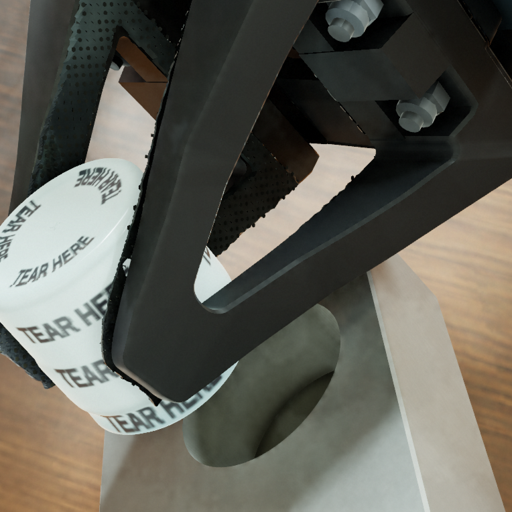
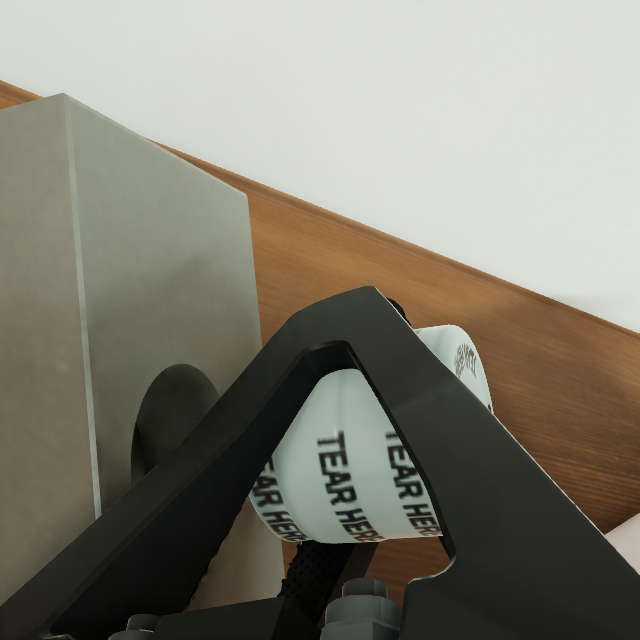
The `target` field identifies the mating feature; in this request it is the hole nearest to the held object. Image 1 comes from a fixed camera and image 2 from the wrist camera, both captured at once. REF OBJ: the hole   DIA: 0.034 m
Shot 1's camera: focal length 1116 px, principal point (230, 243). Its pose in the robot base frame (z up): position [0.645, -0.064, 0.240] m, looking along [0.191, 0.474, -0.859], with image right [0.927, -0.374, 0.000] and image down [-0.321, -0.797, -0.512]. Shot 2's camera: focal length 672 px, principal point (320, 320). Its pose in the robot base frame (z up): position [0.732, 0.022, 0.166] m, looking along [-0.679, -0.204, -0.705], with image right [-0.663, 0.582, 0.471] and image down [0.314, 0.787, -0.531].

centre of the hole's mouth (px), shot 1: (258, 380)
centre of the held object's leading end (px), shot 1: (171, 359)
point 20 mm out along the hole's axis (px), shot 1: (183, 310)
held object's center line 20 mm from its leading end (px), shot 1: (101, 280)
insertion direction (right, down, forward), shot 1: [0.62, 0.63, 0.47]
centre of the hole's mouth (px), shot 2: (190, 465)
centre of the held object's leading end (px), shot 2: (285, 443)
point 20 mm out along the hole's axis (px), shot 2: (303, 457)
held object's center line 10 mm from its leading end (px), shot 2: (339, 438)
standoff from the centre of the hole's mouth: 14.4 mm
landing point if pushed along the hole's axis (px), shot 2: (209, 449)
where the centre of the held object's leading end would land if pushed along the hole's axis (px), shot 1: (226, 408)
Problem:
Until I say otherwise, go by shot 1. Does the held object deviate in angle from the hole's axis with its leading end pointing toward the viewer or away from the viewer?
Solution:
away
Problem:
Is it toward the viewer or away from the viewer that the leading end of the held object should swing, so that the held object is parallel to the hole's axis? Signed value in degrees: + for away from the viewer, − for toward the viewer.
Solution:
-5
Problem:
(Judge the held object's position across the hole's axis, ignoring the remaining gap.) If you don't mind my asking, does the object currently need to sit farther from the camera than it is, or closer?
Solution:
closer
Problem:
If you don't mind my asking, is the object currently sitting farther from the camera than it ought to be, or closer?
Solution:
farther
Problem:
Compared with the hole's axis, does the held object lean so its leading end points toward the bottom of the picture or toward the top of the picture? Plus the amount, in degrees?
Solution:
6° down
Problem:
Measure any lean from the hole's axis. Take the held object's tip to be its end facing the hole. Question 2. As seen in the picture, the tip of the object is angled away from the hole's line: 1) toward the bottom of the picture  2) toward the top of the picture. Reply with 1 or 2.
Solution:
1
